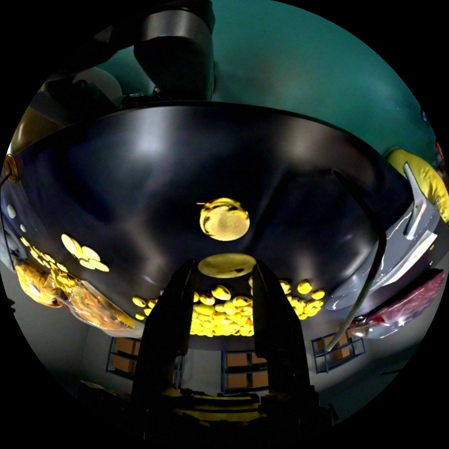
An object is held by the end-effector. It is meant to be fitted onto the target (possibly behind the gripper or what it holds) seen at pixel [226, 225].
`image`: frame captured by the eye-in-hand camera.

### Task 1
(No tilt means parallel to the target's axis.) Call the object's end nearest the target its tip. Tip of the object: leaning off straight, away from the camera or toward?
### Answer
Toward
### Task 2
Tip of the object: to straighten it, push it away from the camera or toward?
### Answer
Away
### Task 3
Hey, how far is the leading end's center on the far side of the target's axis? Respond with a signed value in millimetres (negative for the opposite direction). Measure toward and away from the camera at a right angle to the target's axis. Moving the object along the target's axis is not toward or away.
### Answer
-0.4
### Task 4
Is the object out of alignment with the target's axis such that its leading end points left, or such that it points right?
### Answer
Left
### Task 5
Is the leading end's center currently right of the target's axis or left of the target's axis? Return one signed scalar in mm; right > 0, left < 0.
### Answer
0.4
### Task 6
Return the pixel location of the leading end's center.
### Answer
[227, 264]
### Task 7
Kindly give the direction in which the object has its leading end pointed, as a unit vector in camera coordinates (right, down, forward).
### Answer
[-0.06, -0.80, 0.60]
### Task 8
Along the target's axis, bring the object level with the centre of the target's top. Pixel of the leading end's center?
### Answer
[226, 225]
